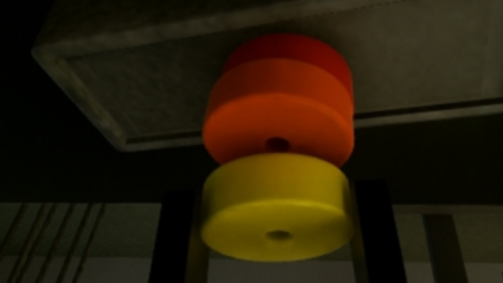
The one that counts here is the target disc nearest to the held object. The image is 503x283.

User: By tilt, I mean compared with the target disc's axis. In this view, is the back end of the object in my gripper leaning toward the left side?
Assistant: No
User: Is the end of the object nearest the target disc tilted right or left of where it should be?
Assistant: left
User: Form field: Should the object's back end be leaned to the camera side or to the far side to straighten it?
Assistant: The back end should be leaned 2° to the camera side.
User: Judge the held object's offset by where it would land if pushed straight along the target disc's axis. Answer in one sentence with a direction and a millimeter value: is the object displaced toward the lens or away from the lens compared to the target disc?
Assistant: It is displaced 11.1 mm away from the lens.
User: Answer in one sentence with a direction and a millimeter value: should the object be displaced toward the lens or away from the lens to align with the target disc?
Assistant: It should be displaced 11.1 mm toward the lens.
